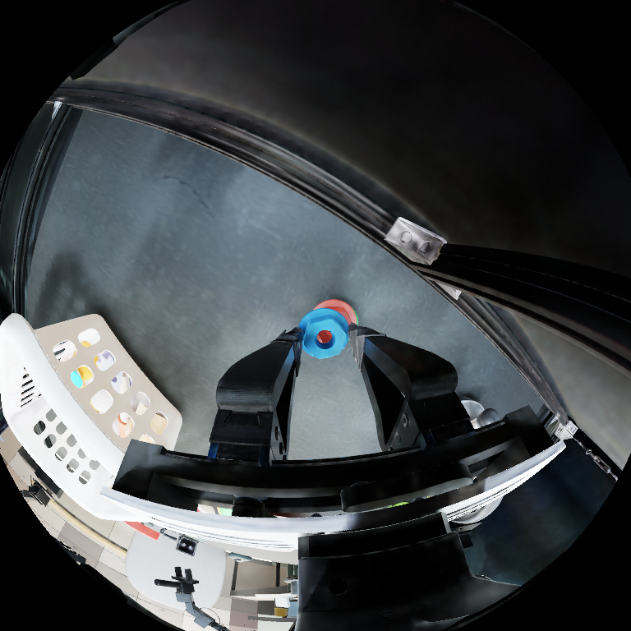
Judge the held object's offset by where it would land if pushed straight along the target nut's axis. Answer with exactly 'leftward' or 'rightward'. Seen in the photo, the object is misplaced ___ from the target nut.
leftward
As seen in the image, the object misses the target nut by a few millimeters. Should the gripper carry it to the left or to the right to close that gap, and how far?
To the right, 8.2 mm
